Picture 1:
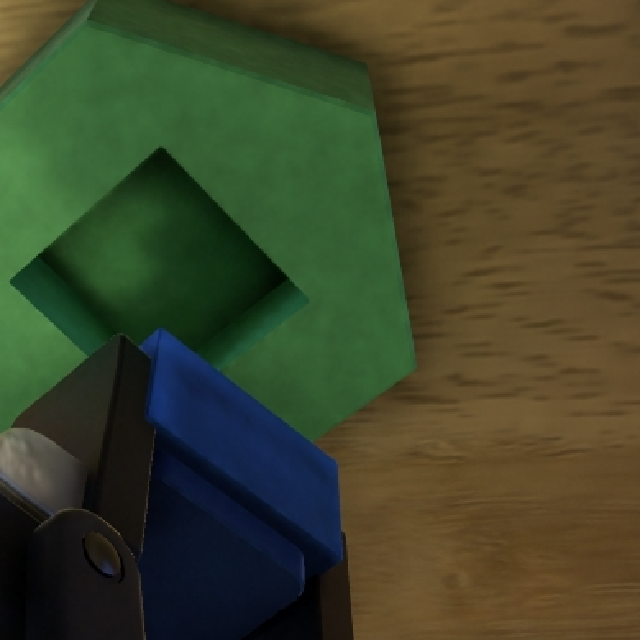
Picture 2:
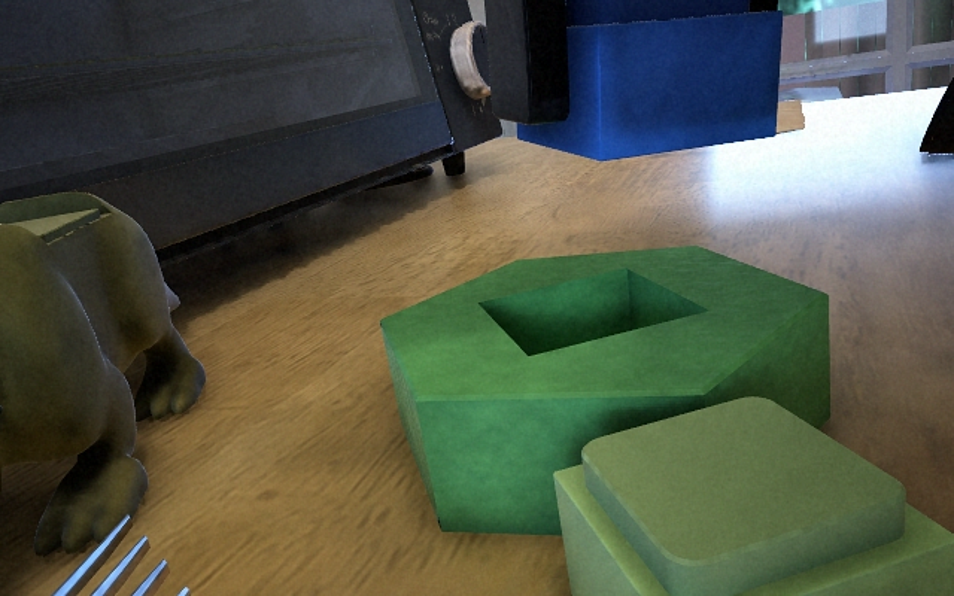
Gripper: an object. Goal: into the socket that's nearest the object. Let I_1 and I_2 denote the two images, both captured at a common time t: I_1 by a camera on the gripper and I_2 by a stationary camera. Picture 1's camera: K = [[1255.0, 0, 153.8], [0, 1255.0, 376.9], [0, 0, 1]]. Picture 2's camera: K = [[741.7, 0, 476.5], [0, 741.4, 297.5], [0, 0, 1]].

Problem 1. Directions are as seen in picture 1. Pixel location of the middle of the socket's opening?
(158, 291)
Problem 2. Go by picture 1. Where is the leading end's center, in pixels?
(173, 463)
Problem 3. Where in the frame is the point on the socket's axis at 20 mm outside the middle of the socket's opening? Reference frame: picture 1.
(145, 353)
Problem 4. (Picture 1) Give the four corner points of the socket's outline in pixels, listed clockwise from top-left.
(7, 281), (161, 145), (311, 301), (155, 420)
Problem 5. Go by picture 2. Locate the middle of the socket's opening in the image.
(583, 306)
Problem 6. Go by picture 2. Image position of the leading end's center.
(637, 138)
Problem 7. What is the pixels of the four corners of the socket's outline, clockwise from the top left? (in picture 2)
(477, 302), (626, 268), (710, 310), (528, 356)
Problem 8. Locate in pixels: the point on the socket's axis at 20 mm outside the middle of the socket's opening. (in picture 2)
(571, 202)
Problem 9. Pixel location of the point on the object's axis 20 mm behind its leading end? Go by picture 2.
(637, 15)
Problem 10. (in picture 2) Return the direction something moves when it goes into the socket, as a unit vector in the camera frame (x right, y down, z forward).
[0.16, 0.94, 0.30]
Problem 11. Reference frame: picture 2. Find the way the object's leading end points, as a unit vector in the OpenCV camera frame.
[0.07, 0.94, 0.34]
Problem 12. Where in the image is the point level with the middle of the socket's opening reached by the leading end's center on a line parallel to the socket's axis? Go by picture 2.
(651, 299)
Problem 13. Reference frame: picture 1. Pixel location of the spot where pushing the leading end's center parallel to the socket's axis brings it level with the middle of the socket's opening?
(188, 358)
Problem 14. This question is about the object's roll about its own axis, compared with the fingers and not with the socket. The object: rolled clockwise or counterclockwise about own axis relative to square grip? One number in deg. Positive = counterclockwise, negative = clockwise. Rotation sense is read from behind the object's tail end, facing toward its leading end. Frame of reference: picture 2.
5
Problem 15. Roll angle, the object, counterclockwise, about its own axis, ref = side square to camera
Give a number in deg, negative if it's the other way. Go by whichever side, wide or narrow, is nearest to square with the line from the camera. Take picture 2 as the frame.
32
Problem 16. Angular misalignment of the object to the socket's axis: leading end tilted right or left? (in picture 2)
Left
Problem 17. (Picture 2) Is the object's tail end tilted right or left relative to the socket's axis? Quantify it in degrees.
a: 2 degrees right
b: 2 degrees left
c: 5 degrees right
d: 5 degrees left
c
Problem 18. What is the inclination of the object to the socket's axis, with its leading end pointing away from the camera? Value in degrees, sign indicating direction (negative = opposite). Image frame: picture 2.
1
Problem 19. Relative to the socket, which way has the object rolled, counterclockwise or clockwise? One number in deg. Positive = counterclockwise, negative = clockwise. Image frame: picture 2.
5
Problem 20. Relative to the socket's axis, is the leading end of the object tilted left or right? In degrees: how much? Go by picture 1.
Left, 1 degree
